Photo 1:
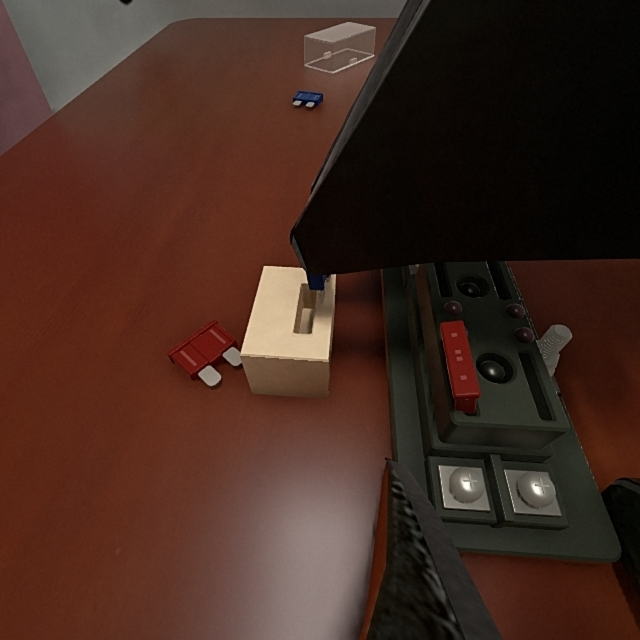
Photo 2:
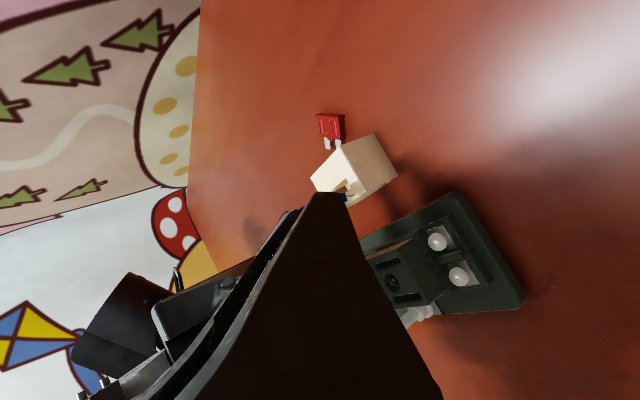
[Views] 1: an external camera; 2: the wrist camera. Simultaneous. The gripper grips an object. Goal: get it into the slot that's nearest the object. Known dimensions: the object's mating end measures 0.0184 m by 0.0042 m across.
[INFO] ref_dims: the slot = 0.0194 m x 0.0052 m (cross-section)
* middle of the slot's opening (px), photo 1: x=306, y=307
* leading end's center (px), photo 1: x=325, y=289
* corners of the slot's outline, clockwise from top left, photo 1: x=301, y=283, x=317, y=284, x=311, y=334, x=292, y=333
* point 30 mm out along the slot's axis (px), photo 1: x=301, y=219
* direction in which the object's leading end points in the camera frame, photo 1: [0.12, 0.71, 0.69]
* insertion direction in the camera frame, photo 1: [0.01, 0.63, 0.78]
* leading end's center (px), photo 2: x=346, y=198
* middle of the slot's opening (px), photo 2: x=339, y=190
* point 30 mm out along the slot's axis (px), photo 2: x=286, y=214
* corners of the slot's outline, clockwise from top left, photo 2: x=327, y=193, x=345, y=178, x=351, y=187, x=332, y=202
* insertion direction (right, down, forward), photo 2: [0.78, -0.36, 0.51]
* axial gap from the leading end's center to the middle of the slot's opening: 2 mm
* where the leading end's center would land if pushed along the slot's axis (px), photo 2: x=349, y=196
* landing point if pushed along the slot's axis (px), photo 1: x=325, y=295
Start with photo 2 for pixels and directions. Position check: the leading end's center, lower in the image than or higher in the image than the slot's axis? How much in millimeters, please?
lower, 5 mm
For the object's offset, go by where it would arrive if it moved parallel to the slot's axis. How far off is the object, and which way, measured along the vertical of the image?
5 mm toward the bottom
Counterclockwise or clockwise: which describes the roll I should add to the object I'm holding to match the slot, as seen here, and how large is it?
Counterclockwise, 7°.
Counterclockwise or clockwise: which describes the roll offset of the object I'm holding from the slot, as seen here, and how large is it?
Clockwise, 7°.
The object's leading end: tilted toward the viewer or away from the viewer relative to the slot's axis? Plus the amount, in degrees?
away, 6 deg
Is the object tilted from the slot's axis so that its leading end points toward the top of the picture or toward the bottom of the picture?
down
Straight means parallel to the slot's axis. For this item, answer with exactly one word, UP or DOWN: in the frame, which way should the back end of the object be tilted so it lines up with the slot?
DOWN
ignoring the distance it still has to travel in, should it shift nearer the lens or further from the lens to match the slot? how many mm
further from the lens, 6 mm
